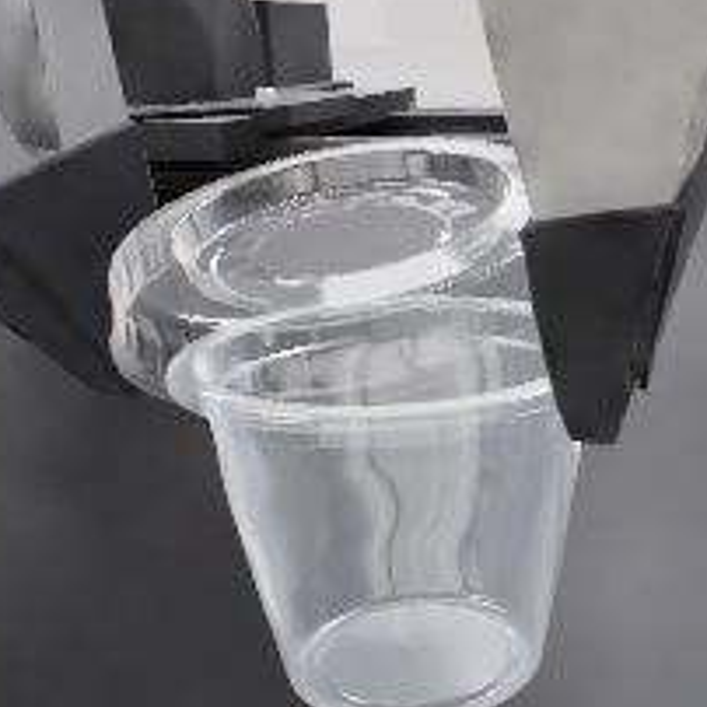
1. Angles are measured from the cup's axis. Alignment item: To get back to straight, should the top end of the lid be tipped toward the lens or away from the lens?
The top end should be tipped 12° away from the lens.
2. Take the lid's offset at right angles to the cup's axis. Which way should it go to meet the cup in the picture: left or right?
Right
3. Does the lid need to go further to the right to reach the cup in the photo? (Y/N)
Y
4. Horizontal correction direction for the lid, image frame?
right
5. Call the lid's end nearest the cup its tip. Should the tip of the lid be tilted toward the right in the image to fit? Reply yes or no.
no
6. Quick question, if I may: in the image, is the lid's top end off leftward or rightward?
It is off 7° leftward.
